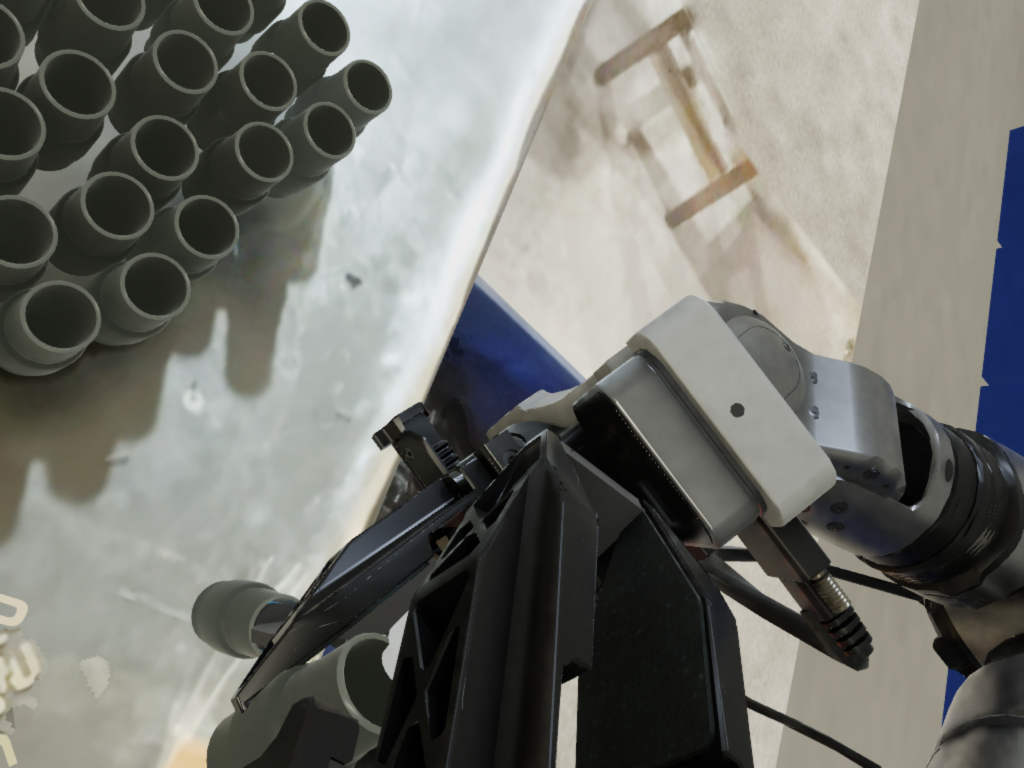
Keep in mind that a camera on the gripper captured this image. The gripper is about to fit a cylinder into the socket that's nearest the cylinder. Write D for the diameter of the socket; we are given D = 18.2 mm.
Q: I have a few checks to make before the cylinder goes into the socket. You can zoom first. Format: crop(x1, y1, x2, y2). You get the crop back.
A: crop(300, 588, 480, 768)
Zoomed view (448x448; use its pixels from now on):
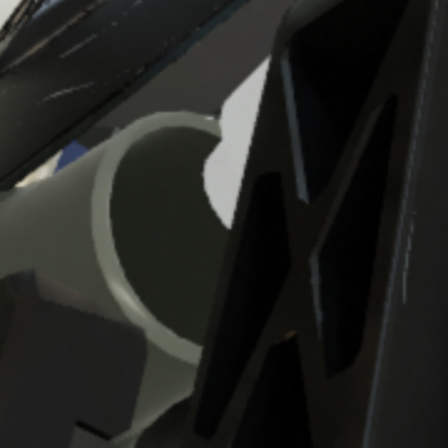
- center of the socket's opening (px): (205, 231)
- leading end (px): (252, 201)
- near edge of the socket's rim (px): (128, 279)
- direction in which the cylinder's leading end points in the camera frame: [-0.67, 0.70, 0.25]
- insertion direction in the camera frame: [-0.68, 0.55, 0.48]
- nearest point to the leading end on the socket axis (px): (238, 210)
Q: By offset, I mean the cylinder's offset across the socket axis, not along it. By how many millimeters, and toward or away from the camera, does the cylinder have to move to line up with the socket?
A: 1.7 mm toward the camera.
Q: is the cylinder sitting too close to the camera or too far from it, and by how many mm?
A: too far from the camera, 1.7 mm
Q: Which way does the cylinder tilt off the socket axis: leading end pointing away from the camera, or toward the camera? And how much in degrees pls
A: toward, 12°
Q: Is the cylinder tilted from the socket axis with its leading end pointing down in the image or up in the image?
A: down
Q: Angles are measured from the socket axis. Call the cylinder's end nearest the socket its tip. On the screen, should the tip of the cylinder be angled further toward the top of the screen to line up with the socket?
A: Yes
